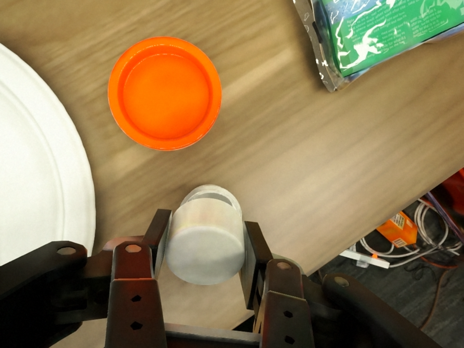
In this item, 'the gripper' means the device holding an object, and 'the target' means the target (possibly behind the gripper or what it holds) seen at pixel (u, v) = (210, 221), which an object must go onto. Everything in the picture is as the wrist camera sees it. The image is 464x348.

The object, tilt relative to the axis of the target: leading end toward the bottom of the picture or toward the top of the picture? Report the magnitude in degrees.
Up, 31°

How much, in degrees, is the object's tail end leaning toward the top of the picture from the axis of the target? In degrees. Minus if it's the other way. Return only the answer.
-31

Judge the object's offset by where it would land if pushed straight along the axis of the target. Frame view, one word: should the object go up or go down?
up

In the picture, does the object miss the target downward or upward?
It misses downward in the picture.

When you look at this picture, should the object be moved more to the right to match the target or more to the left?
right

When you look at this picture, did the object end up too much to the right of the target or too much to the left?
left

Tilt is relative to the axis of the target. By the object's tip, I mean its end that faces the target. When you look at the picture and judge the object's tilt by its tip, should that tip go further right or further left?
The tip should go further left.

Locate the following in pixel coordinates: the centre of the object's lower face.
(206, 227)

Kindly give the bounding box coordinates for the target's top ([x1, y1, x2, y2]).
[179, 190, 240, 251]

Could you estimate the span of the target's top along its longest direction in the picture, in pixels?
62 px

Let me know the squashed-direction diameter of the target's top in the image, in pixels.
60 px

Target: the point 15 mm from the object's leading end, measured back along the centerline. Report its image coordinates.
(205, 250)

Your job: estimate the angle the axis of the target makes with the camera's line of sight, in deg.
8°

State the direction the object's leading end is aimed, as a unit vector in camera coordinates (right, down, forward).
[-0.03, -0.51, 0.86]

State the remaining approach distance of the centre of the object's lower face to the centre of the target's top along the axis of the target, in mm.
Hard to tell from nearly end-on: roughly 0 to 17 mm. A side view would help.

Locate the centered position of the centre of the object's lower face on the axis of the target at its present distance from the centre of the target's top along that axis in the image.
(210, 223)

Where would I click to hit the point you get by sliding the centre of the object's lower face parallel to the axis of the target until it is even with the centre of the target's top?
(206, 224)

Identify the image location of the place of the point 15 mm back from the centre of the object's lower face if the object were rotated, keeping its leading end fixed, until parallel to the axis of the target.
(206, 233)
